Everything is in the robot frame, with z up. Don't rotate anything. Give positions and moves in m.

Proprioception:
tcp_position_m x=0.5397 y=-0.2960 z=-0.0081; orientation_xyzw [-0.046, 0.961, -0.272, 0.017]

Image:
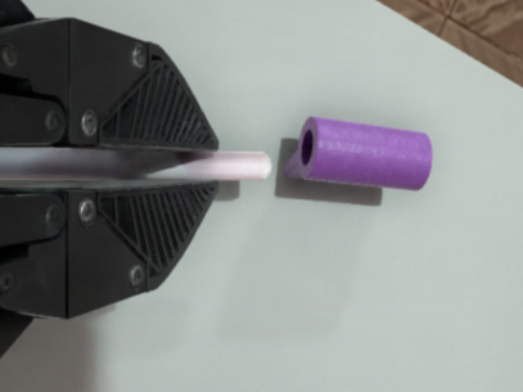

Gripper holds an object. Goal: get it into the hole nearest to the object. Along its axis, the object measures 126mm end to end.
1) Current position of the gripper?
x=0.5397 y=-0.2960 z=-0.0081
